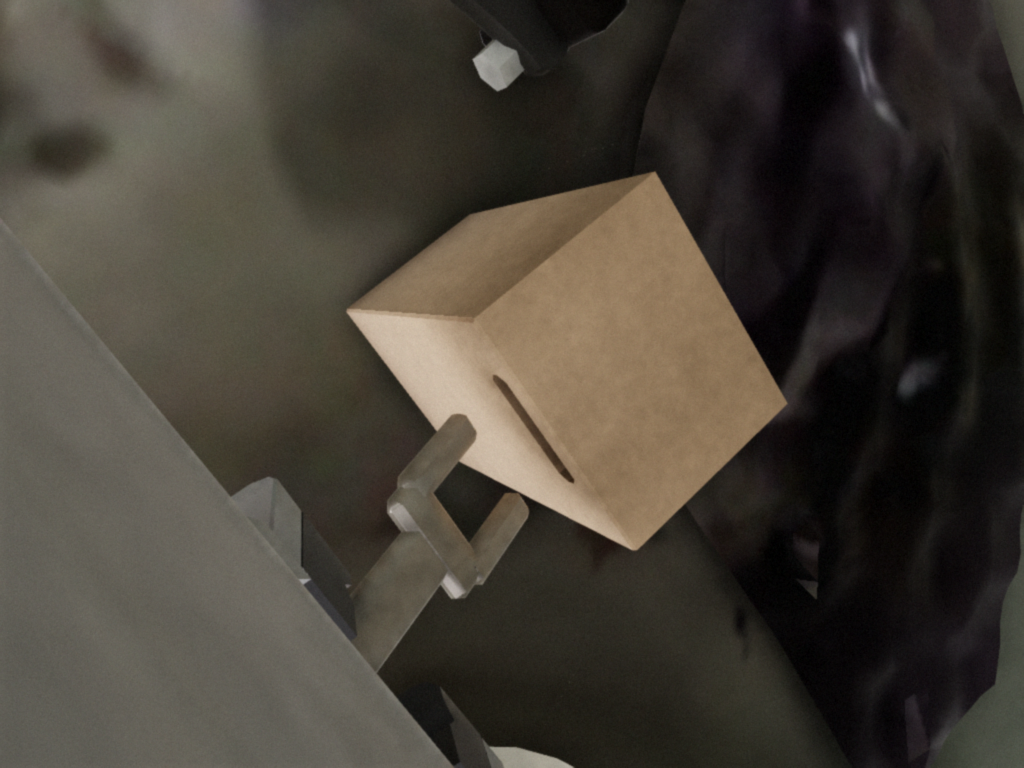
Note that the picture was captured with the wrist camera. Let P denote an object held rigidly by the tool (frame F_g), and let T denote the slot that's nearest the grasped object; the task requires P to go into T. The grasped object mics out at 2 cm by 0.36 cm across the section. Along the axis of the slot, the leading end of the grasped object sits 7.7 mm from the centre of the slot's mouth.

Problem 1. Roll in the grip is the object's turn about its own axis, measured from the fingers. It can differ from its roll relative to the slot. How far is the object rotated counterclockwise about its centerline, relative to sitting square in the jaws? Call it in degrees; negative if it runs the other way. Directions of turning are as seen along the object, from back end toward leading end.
0

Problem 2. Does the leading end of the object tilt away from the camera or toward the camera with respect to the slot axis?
away

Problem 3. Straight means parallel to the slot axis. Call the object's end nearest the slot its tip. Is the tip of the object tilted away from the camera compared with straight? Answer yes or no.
yes
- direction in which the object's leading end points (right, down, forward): [0.48, -0.58, 0.66]
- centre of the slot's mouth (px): [534, 430]
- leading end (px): [494, 462]
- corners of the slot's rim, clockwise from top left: [488, 373], [501, 376], [578, 486], [563, 479]
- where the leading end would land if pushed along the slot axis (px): [532, 428]

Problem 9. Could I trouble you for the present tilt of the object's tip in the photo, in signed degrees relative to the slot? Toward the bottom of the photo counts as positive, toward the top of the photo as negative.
-9°
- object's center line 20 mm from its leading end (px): [420, 559]

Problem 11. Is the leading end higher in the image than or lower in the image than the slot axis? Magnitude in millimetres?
0 mm

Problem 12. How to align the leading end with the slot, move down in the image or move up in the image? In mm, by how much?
0 mm

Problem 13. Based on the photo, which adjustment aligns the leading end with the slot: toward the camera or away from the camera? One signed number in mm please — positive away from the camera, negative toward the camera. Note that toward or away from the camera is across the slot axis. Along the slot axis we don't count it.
0
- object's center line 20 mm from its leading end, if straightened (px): [389, 554]
